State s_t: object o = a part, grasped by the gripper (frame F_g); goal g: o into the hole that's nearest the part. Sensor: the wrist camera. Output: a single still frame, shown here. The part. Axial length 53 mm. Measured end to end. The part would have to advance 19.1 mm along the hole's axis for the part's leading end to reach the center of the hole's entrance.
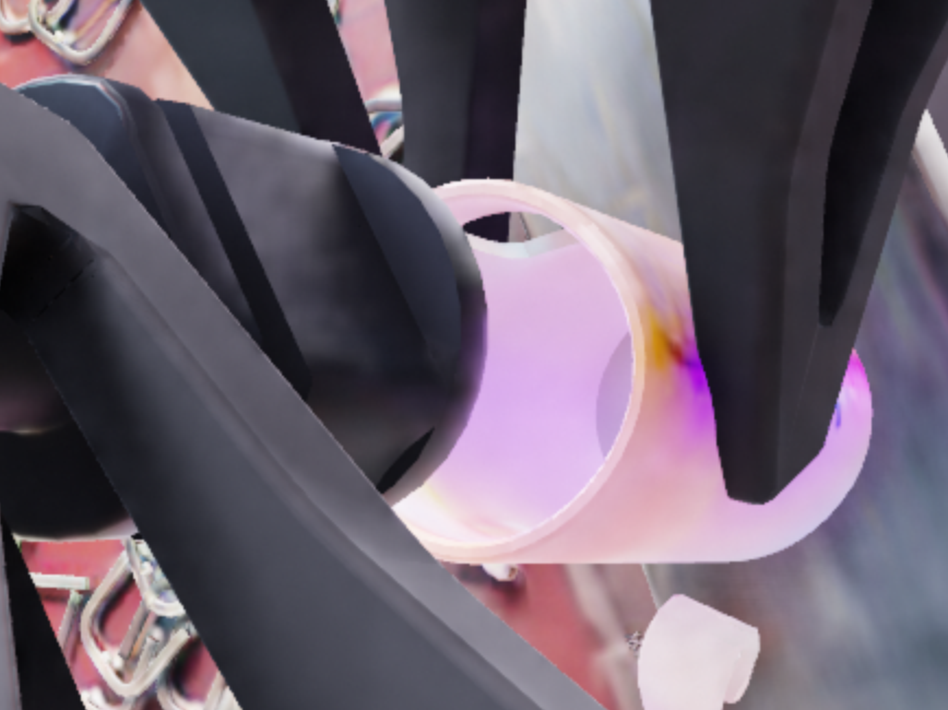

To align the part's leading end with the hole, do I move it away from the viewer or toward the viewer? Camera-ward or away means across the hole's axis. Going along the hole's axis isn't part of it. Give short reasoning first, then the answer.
Leading end at (322, 335), hole at (464, 368)
Gap along the axis ≈ 19.1 mm
Pushed straight in, it lands at (448, 359)
Its miss has a component of 17.3 px away from the viewer
Scale that way ≈ 10.97 px/mm
Offset = 17.3 / 10.97 = 1.6 mm
=> Toward
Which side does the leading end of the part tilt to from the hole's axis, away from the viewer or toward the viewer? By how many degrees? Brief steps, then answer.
Leading end at (322, 335)
10 mm back along its center line: (245, 327)
If it were straight, that would be at (242, 320)
The difference has a component of 3.3 px toward the viewer
At about 11.91 px/mm, that's 3.3 / 11.91 = 0.3 mm
Its back end leans asin(0.3 / 10) = 2° that way, so its leading end points away from the viewer
=> Away, 2°
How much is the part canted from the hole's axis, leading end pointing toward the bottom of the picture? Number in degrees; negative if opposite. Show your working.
Leading end at (322, 335)
10 mm back along its center line: (245, 327)
If it were straight, that would be at (242, 320)
The difference has a component of 6.2 px toward the bottom of the picture
At about 14.67 px/mm, that's 6.2 / 14.67 = 0.4 mm
Its back end leans asin(0.4 / 10) = 2° that way, so its leading end points toward the top of the picture
=> -2
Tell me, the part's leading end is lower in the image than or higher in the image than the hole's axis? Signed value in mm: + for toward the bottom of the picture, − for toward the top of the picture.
-0.5
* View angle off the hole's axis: 28°
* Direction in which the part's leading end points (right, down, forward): [0.60, 0.07, 0.79]
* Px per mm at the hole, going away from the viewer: 11.0
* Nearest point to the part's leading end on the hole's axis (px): (338, 345)
